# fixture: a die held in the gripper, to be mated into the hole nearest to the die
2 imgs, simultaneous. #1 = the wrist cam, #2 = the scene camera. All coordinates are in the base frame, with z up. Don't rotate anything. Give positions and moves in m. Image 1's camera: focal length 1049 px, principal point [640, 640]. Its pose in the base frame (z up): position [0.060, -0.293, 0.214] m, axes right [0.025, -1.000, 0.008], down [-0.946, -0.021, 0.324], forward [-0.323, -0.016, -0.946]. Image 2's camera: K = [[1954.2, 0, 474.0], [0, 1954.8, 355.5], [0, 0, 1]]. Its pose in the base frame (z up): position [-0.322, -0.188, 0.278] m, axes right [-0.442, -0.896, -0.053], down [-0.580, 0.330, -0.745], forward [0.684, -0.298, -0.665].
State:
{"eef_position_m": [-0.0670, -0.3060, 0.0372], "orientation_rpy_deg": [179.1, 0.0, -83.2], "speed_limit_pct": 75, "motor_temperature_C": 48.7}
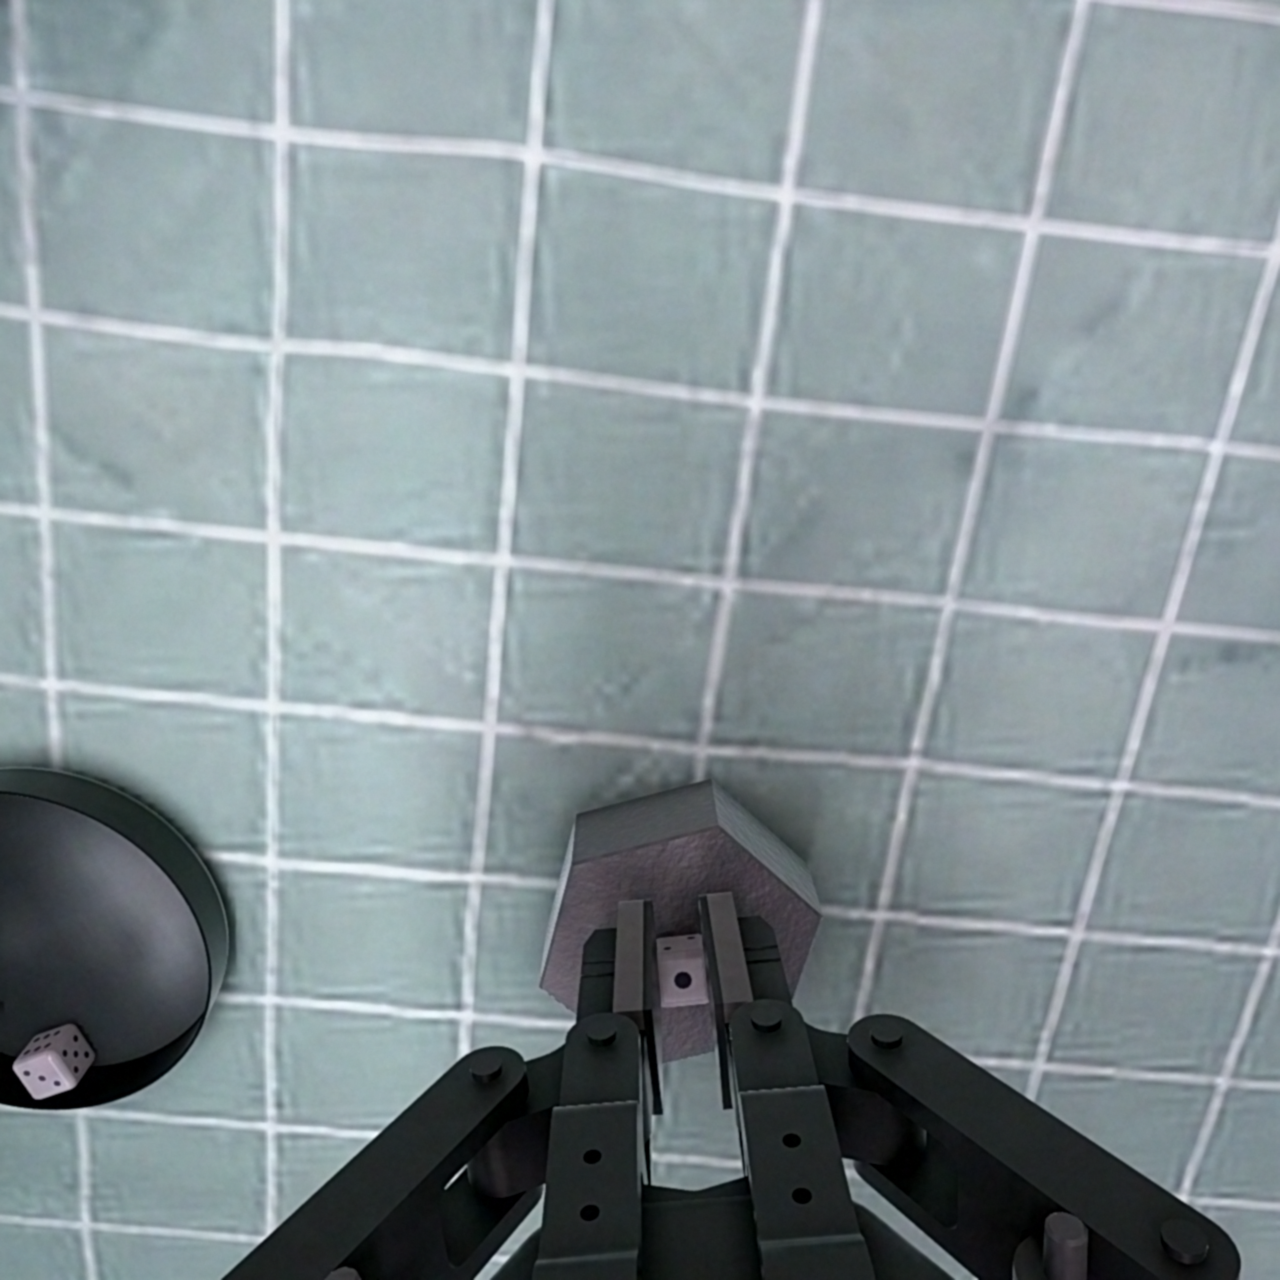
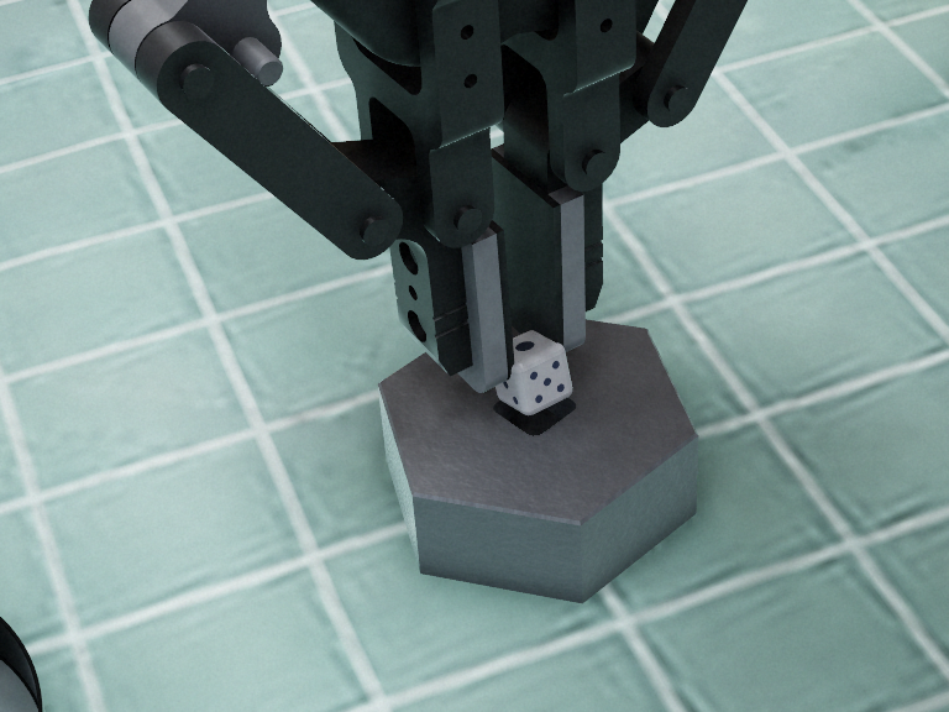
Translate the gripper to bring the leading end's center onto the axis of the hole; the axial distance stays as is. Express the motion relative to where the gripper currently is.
[0.0001, 0.0003, 0.0000]
